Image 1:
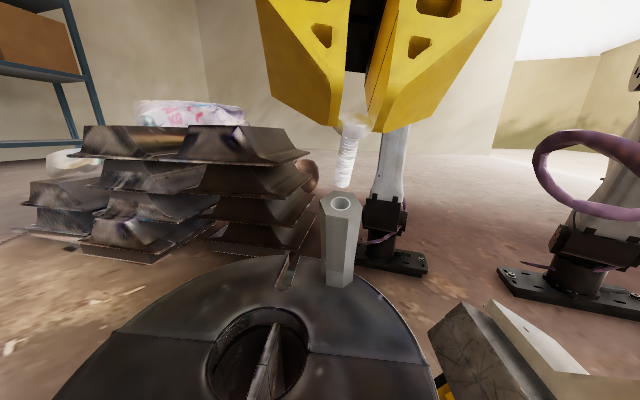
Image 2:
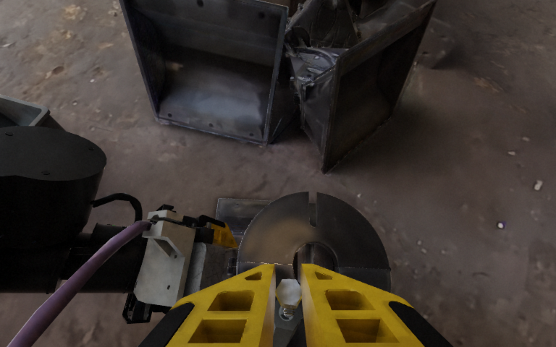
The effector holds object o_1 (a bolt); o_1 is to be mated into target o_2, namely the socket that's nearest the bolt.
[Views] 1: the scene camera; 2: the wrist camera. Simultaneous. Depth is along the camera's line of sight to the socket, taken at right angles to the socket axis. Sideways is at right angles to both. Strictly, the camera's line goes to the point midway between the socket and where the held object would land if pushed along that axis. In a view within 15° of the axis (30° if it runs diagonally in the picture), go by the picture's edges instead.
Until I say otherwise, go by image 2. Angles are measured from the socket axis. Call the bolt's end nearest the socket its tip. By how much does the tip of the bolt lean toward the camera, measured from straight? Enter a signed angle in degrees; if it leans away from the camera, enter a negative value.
-3°
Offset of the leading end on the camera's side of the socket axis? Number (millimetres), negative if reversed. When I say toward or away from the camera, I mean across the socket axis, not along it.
2
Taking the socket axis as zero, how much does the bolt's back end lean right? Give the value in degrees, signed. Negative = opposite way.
-6
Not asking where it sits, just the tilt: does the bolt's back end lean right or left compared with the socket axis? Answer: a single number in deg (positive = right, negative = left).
-6
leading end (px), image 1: x=341, y=183
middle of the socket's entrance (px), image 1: x=340, y=203
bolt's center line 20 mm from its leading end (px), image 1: x=351, y=131
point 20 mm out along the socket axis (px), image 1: x=342, y=158
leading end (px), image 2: x=288, y=310
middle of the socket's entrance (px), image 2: x=286, y=312
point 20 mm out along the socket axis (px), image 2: x=291, y=297
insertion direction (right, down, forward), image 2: [-0.09, 0.75, 0.66]
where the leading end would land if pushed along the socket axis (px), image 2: x=286, y=316
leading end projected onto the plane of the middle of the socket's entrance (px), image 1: x=340, y=200
